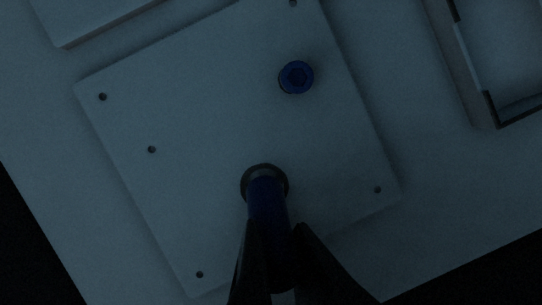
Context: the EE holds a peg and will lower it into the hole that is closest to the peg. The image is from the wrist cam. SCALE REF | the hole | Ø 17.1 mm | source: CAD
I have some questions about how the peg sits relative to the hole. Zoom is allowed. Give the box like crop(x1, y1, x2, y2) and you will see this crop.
crop(180, 120, 350, 290)
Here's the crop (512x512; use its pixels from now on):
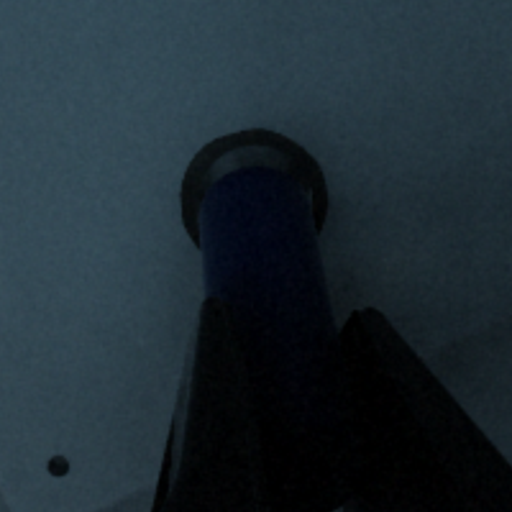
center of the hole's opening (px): [255, 202]
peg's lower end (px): [254, 212]
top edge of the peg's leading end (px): [256, 164]
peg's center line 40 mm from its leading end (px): [284, 411]
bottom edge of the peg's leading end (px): [252, 257]
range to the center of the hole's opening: 17.3 cm
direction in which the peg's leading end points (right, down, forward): [-0.10, -0.48, 0.87]
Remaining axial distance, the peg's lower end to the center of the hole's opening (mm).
Hard to tell from nearly end-on: roughly 0 to 8 mm. A look from the side would help.
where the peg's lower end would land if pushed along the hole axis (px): [253, 202]
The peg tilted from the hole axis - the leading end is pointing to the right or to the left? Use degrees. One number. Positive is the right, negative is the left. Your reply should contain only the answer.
-4
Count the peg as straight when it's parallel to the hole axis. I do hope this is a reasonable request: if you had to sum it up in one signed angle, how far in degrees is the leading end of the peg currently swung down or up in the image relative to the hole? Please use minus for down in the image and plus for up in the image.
+21°
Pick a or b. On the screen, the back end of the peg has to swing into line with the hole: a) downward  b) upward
b
